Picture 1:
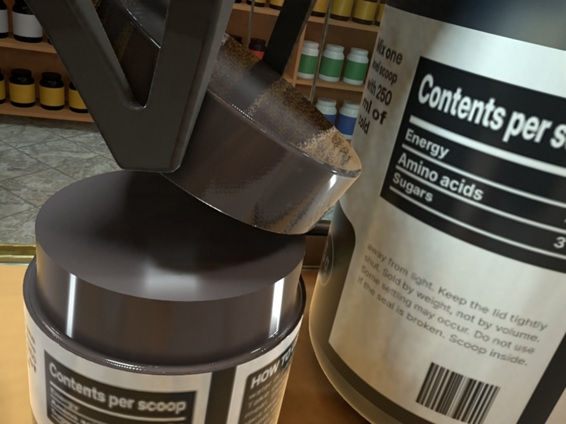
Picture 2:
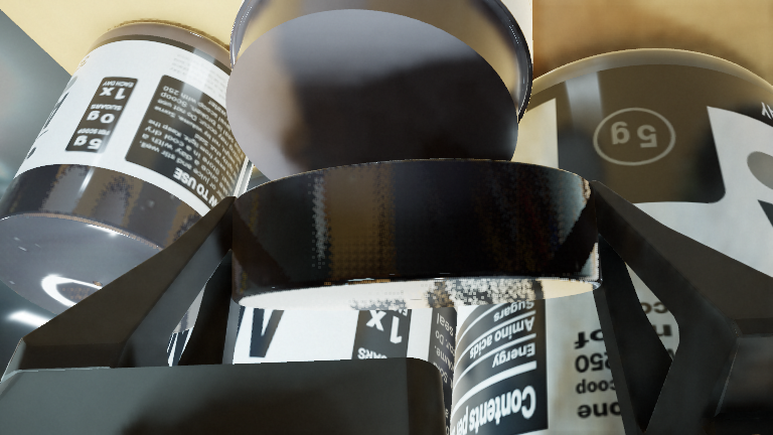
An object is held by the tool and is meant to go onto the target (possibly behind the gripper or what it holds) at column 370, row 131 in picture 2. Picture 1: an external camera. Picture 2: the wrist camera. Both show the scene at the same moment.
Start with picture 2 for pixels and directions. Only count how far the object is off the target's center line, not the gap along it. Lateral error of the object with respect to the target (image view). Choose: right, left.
Right

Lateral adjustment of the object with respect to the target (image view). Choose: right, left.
Left

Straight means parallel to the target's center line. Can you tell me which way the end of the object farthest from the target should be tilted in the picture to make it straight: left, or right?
Left

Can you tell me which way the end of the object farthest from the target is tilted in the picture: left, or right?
Right

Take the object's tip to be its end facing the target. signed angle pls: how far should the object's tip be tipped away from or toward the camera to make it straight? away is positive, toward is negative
+25.5°
